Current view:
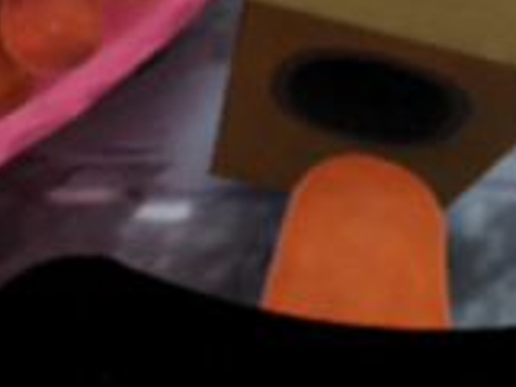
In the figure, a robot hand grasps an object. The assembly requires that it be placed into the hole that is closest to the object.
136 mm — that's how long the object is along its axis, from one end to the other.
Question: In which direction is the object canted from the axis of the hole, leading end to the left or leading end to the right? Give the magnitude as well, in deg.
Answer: Left, 1 degree
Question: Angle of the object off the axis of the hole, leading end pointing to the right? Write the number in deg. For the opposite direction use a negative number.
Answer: -1
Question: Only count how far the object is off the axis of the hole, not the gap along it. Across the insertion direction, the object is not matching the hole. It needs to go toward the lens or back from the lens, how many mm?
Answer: Toward the lens, 7 mm.
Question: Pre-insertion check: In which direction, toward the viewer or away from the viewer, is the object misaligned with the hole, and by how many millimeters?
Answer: Away from the viewer, 7 mm
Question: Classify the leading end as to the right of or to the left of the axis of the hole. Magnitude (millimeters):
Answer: Right, 1 mm
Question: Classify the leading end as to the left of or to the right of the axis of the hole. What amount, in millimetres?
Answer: Right, 1 mm
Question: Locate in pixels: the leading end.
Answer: [367, 163]
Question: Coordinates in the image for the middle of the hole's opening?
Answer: [369, 103]
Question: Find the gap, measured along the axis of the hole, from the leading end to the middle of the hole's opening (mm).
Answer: 8 mm
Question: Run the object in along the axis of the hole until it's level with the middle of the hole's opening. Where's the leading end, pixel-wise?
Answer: [371, 124]
